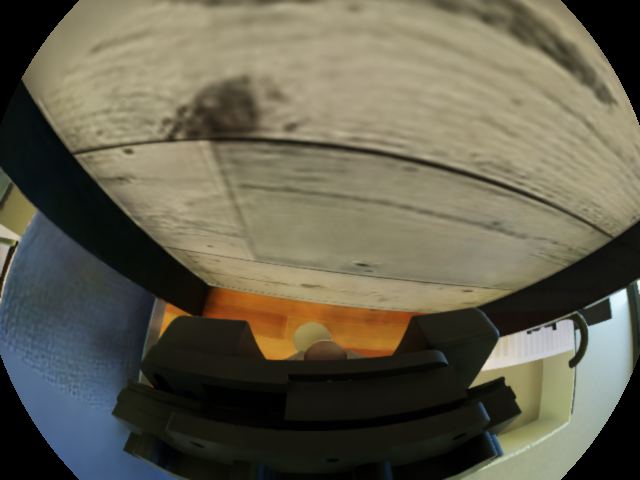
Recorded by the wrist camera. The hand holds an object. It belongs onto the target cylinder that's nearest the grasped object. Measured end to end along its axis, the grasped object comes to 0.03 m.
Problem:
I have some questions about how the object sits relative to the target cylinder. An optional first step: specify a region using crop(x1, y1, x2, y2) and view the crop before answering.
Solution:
crop(270, 310, 380, 420)
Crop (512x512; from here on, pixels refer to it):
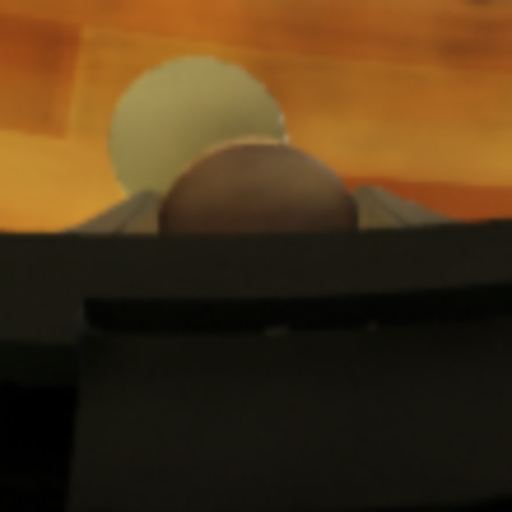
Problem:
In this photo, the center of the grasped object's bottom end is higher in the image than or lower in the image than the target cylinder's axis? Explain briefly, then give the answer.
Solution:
Leading end at (251, 223), target cylinder at (197, 143)
Gap along the axis ≈ 1.7 mm
Pushed straight on, it lands at (251, 222)
Its miss has a component of 79.6 px down in the image
Scale that way ≈ 5.89 px/mm
Offset = 79.6 / 5.89 = 13.5 mm
=> lower
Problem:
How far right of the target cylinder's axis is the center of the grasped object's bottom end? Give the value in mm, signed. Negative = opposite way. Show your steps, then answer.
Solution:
Leading end at (251, 223), target cylinder at (197, 143)
Gap along the axis ≈ 1.7 mm
Pushed straight on, it lands at (251, 222)
Its miss has a component of 53.6 px right
Scale that way ≈ 6.11 px/mm
Offset = 53.6 / 6.11 = 8.8 mm
=> 8.8
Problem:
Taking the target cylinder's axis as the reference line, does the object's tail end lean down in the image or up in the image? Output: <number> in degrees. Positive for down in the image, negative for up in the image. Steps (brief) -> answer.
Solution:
Leading end at (251, 223)
10 mm back along its center line: (254, 229)
If it were straight, that would be at (256, 226)
The difference has a component of 3.2 px down in the image
At about 6.27 px/mm, that's 3.2 / 6.27 = 0.5 mm
Its tail end leans asin(0.5 / 10) = 3° that way, so its leading end points up in the image
=> 3
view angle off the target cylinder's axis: 2 degrees
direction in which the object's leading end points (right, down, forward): [-0.02, 0.39, 0.92]
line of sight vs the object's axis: 6 degrees
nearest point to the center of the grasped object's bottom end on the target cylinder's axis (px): (197, 142)
